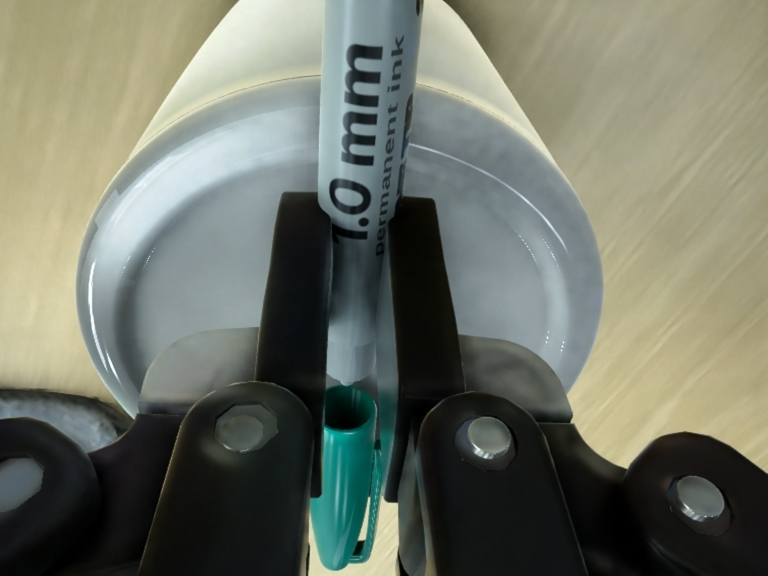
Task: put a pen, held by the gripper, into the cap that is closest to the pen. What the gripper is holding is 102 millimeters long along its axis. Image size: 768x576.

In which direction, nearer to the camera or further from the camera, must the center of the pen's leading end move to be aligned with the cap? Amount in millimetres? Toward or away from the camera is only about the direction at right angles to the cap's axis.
0 mm
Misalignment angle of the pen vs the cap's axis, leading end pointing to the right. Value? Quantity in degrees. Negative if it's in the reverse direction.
0
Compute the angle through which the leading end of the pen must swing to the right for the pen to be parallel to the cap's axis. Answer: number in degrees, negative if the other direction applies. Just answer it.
0
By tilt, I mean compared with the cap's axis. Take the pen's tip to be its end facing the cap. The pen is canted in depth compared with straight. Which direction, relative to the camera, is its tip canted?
Away from the camera
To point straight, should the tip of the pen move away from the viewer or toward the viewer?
toward
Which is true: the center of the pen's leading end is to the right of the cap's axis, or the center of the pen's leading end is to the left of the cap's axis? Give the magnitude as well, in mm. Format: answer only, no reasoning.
0 mm
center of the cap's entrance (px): (343, 407)
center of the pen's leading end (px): (347, 382)
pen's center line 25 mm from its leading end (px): (353, 286)
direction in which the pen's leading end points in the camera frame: [-0.08, 0.69, 0.72]
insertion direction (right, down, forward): [-0.07, 0.80, 0.60]
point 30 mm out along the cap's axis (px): (350, 278)
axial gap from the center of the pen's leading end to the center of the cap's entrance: 7 mm
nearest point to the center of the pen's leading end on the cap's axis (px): (345, 381)
